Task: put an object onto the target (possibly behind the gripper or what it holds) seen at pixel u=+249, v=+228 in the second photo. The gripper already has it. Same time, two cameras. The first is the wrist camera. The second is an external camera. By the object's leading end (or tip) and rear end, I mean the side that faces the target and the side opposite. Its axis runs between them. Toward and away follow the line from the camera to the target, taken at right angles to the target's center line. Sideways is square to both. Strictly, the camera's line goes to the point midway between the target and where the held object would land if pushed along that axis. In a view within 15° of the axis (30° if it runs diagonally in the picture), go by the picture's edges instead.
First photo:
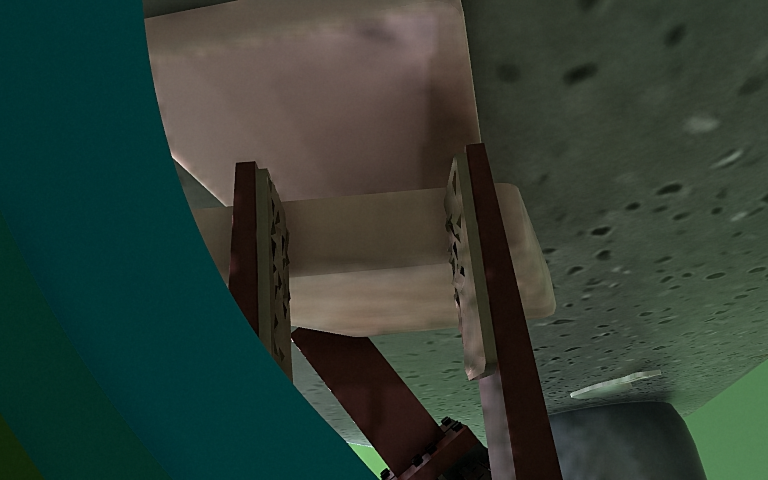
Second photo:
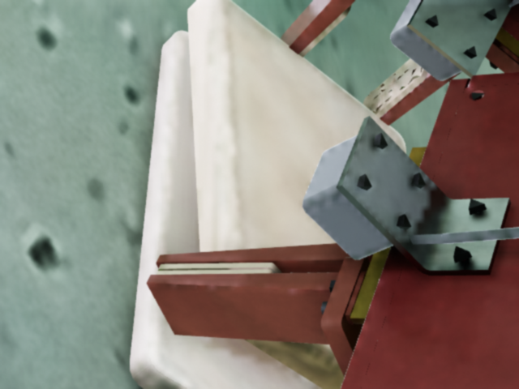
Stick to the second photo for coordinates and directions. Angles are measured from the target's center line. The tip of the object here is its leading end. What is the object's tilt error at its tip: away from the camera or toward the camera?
The tip is off by 8° away from the camera.
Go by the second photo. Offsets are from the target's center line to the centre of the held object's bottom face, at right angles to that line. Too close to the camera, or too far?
Too far.
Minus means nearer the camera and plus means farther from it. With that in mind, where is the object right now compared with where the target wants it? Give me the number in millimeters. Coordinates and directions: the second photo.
+1.9 mm
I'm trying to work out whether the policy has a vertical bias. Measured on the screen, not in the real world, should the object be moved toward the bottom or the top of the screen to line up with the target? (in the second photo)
Top
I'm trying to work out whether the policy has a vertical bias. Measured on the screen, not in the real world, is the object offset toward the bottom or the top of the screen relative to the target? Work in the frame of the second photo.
Bottom
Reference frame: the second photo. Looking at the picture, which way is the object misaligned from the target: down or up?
Down
